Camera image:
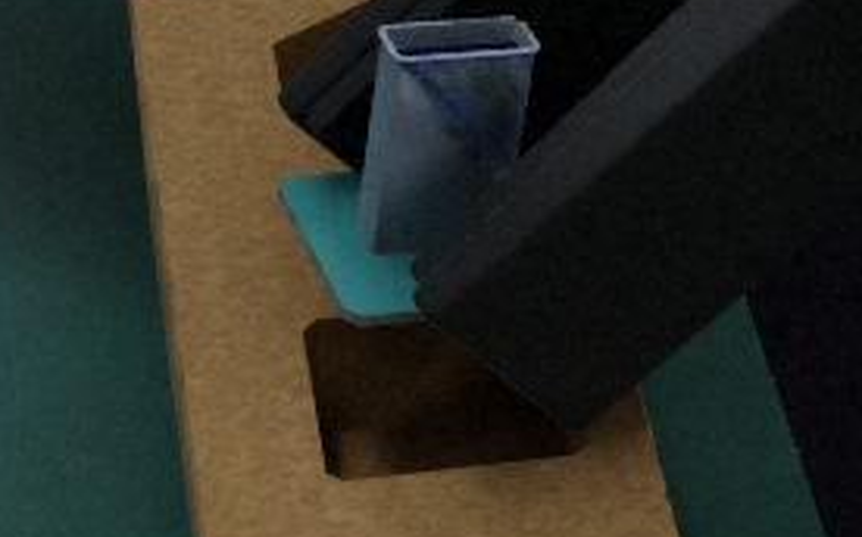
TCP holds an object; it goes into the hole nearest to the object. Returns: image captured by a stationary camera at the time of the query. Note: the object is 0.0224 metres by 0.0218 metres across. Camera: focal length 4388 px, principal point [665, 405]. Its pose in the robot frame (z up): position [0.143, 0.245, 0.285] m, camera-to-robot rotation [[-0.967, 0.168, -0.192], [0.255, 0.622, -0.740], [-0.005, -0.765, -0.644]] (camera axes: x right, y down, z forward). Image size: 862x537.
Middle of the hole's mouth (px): [443, 385]
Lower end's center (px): [427, 258]
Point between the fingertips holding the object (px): [430, 260]
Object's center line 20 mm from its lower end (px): [455, 69]
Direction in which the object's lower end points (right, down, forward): [-0.15, 0.80, 0.58]
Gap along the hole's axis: 12 mm
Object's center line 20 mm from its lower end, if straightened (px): [418, 76]
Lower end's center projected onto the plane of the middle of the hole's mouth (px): [432, 364]
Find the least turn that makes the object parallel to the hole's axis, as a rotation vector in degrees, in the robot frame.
[-2, 10, 0]
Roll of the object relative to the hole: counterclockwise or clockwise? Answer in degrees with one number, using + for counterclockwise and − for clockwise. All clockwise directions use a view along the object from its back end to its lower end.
11
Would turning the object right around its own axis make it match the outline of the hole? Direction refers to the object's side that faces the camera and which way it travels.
No
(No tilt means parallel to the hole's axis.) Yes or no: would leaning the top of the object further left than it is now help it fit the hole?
yes
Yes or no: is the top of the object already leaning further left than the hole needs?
no
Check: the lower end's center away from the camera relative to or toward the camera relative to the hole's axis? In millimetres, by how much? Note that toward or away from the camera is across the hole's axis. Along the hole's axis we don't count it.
Away, 3 mm
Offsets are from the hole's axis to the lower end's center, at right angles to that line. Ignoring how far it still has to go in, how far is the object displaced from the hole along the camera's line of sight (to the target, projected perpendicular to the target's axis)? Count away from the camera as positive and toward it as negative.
+3 mm
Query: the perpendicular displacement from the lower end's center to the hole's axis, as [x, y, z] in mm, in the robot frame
[-0.3, 3.2, 0.0]
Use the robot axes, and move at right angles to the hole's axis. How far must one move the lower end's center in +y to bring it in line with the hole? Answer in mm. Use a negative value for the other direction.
3
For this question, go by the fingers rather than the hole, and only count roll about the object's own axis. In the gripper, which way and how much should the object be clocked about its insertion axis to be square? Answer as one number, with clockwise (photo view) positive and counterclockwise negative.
-5°
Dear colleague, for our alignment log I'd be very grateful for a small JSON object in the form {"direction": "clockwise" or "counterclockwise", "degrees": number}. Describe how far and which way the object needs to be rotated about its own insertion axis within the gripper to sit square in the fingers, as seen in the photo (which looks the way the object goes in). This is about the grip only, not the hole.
{"direction": "counterclockwise", "degrees": 5}
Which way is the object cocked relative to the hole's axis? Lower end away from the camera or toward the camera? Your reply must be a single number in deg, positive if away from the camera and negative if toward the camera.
-4
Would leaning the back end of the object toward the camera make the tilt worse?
No
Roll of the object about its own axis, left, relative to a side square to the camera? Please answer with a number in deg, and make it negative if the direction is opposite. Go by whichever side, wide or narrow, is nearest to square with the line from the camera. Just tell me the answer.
-23
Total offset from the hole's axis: 3 mm
